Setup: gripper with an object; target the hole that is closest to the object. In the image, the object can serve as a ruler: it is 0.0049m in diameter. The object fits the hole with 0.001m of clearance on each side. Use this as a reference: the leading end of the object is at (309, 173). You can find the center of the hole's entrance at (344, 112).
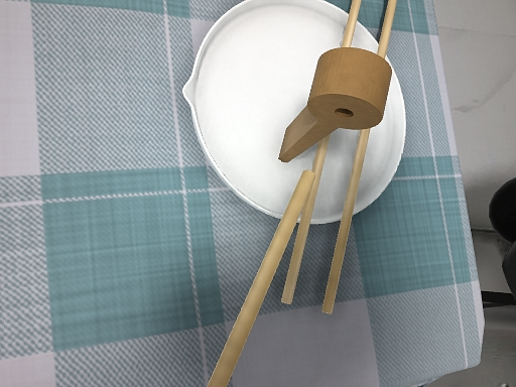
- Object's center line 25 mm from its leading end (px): (283, 234)
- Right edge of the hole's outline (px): (353, 114)
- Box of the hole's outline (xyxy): [334, 108, 353, 117]
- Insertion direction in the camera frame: [0.25, -0.94, 0.24]
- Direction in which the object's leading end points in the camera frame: [0.39, -0.80, 0.45]
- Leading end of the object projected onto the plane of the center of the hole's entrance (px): (326, 105)
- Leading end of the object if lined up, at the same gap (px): (328, 180)
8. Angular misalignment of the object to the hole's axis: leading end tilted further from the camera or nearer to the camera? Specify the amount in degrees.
14.0° further
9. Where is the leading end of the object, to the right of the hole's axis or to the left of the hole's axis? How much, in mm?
6.9 mm left
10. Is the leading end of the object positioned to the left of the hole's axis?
Yes
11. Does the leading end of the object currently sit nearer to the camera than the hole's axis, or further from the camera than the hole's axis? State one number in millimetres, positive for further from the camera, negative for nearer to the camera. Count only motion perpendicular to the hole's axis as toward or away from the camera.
-2.6
